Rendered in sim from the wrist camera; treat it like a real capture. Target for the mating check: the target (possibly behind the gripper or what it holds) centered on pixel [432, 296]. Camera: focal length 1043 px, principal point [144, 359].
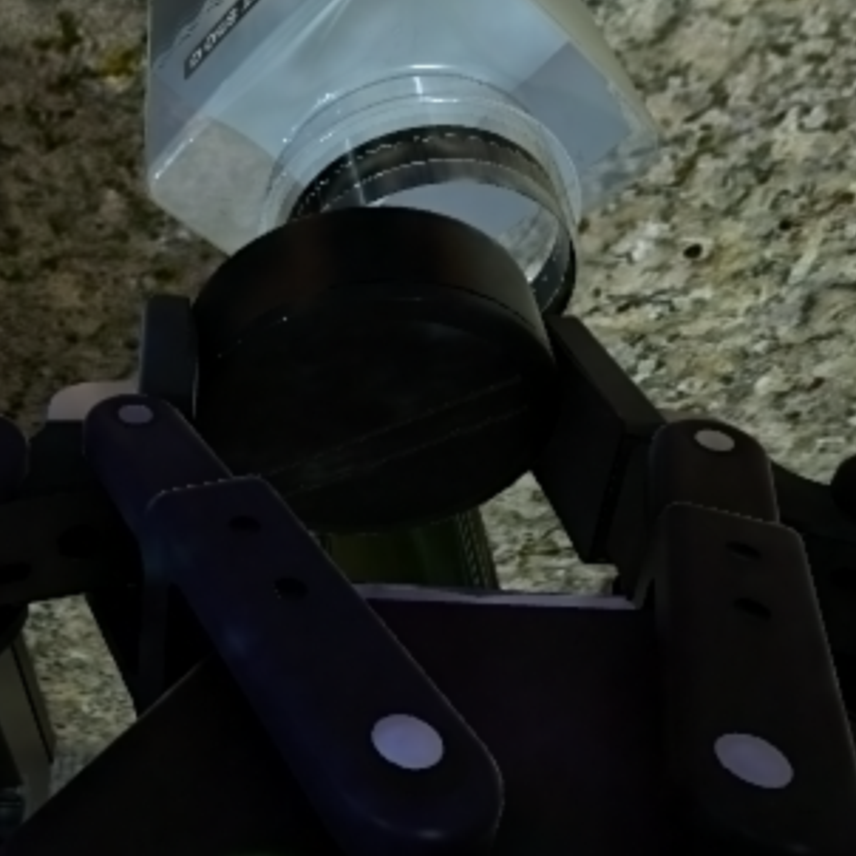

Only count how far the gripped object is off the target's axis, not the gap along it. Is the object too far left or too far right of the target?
left
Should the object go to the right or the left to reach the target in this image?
The right
